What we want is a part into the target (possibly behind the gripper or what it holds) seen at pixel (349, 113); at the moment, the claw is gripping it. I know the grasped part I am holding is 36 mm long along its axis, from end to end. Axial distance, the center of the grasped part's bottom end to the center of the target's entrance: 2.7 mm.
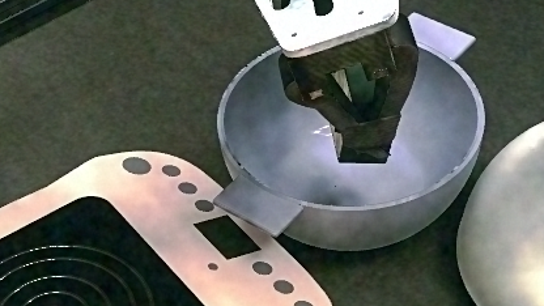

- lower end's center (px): (355, 137)
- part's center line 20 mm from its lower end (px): (364, 103)
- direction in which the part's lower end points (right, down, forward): [-0.06, 0.69, 0.72]
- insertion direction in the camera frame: [0.12, 0.68, 0.73]
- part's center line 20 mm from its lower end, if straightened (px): (355, 104)
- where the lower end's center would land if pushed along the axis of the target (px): (355, 141)
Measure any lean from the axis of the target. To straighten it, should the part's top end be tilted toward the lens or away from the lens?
Toward the lens, 2.0 degrees.
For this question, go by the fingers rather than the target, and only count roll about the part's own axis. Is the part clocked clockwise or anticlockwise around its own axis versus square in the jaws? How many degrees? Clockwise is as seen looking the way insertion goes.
clockwise, 0.4 deg
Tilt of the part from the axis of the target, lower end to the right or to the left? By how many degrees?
left, 10.4 deg
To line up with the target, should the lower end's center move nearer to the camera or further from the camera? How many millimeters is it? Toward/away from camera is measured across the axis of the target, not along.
further, 18.5 mm
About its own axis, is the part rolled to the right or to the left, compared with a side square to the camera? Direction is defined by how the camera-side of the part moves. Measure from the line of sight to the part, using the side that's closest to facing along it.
right
